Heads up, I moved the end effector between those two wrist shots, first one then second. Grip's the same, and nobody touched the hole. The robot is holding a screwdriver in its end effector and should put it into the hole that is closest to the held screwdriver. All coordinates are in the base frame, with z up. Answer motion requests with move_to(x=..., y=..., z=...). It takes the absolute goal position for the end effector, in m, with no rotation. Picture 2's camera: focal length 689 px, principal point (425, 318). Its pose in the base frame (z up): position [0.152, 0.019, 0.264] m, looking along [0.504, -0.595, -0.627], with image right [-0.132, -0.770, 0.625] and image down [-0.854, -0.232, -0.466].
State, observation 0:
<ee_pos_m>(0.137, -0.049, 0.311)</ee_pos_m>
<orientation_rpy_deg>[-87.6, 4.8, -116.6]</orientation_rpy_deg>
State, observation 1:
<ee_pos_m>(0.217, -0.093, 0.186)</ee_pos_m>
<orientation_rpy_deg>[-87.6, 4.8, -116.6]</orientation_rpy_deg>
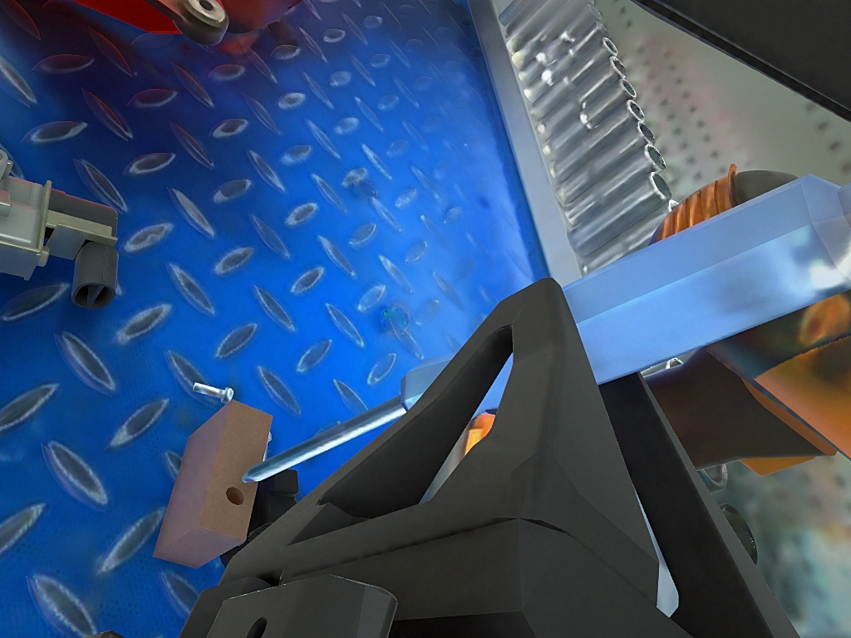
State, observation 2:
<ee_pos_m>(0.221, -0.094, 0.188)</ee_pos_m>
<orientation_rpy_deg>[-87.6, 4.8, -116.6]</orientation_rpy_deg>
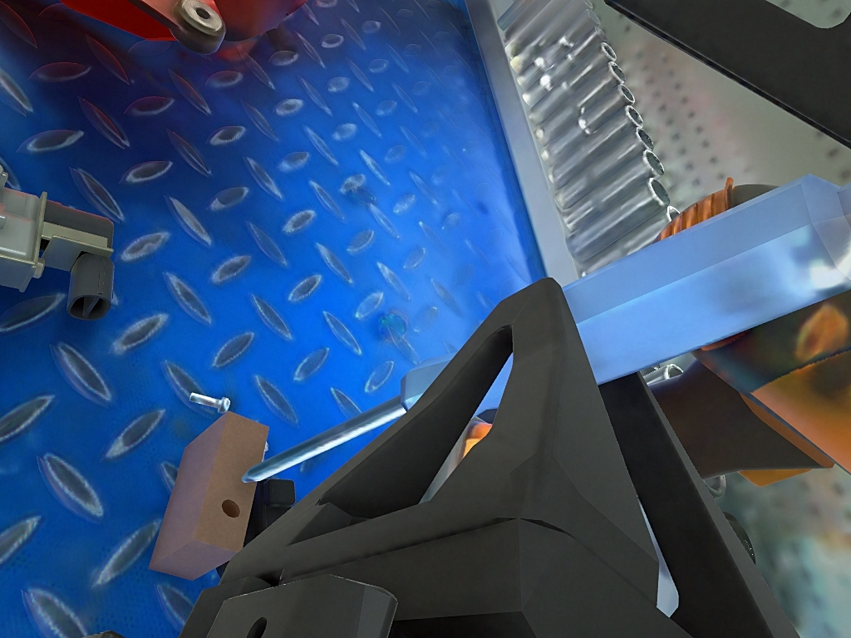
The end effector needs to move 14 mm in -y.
move_to(x=0.221, y=-0.108, z=0.188)
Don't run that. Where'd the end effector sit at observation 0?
(0.137, -0.049, 0.311)
